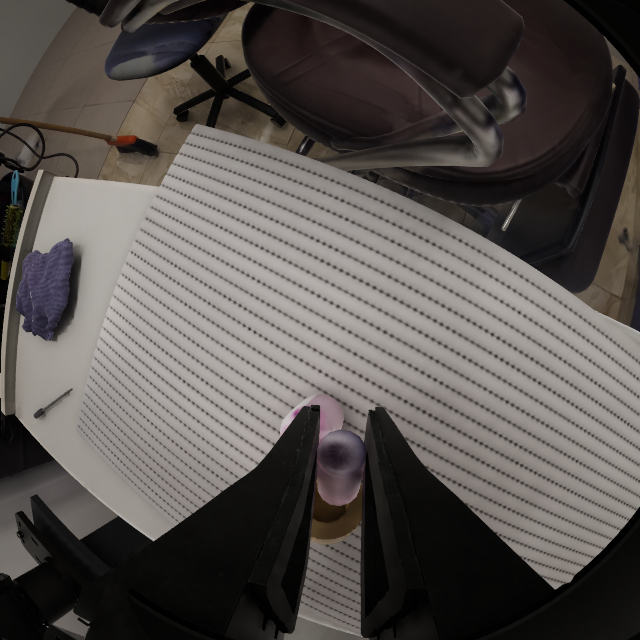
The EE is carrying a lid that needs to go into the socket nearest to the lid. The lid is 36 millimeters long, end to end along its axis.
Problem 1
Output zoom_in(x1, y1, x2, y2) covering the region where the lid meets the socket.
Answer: zoom_in(280, 430, 400, 550)
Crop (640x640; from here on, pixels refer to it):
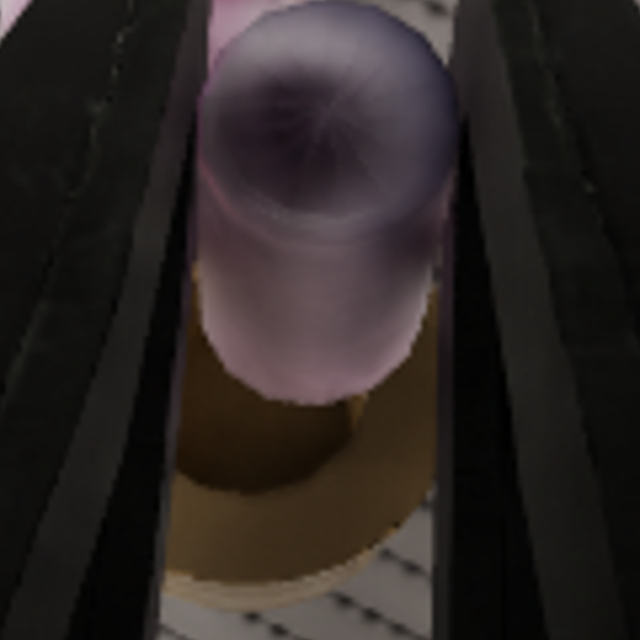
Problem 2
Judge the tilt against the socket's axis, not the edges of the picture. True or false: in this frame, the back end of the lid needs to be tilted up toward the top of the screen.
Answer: False
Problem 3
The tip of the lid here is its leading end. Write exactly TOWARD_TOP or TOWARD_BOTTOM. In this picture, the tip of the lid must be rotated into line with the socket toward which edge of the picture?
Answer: TOWARD_TOP
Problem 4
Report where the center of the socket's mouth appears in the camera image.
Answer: (248,379)
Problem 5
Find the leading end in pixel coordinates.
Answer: (311,300)
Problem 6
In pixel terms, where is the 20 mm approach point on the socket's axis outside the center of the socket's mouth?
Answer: (250,329)
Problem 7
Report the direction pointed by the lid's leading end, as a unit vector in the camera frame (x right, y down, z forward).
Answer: [0.02, 0.70, 0.71]
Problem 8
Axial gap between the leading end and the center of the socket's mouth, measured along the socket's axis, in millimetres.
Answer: Can't tell exactly when looking along the axis: about 30 to 47 mm. A side view would help.
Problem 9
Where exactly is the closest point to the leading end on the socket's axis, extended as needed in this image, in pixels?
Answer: (252,286)
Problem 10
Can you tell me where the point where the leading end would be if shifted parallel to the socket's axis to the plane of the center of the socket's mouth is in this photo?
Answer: (295,390)
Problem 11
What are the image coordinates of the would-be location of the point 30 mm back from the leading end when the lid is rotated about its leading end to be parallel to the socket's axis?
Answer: (334,168)
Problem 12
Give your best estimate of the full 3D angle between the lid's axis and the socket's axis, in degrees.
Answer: 2 degrees
